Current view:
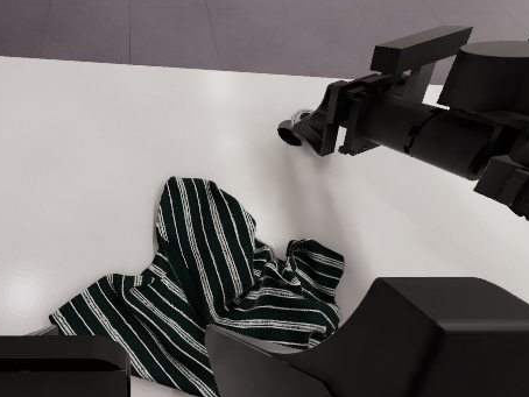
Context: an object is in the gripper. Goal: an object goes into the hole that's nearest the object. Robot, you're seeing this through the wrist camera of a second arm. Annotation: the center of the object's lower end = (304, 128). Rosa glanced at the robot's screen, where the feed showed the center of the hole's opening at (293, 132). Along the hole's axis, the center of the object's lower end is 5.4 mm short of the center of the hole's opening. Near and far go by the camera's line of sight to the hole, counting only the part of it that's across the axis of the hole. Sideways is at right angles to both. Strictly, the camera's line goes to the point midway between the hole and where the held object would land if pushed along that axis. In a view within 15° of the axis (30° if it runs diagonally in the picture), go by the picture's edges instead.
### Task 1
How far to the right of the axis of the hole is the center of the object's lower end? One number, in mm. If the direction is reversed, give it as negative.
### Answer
8.2

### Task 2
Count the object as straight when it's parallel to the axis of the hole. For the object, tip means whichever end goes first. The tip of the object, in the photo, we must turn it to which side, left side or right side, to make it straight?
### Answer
right

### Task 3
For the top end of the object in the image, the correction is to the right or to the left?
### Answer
left

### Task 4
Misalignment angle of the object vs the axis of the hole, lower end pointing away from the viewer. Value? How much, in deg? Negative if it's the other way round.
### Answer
5

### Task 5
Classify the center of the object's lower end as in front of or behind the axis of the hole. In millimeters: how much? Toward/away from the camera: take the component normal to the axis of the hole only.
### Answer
Unclear from this view: probably between 6.0 mm behind and 17.0 mm behind. I'd look again from closer, or from another side.

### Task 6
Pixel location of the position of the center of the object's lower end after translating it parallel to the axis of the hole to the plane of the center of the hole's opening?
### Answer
(302, 130)

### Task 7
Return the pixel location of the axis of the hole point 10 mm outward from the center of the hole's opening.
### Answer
(296, 129)

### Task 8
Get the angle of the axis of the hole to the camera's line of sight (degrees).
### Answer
44°
